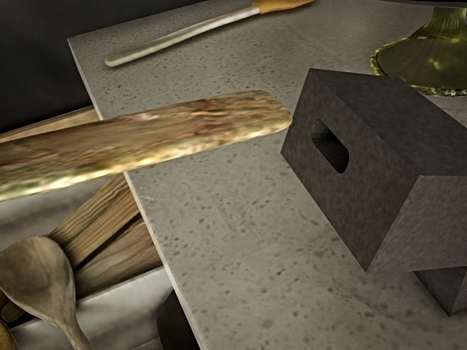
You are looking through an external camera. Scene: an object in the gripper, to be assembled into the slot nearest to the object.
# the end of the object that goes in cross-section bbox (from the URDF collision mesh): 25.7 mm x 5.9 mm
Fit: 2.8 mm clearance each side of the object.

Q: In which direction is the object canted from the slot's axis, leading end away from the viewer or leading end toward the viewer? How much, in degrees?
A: Away, 4°

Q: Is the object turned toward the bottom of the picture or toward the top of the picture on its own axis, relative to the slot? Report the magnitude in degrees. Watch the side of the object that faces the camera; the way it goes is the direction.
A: Down, 2°

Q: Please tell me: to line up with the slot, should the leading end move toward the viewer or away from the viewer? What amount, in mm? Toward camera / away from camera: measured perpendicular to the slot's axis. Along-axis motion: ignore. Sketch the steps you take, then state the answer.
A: Leading end at (280, 105), slot at (328, 145)
Gap along the axis ≈ 30.9 mm
Pushed straight in, it lands at (349, 110)
Its miss has a component of 18.2 px toward the viewer
Scale that way ≈ 1.46 px/mm
Offset = 18.2 / 1.46 = 12.5 mm
=> Away, 12.5 mm
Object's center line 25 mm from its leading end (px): (221, 120)
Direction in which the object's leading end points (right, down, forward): [0.87, -0.27, 0.42]
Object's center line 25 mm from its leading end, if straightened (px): (217, 100)
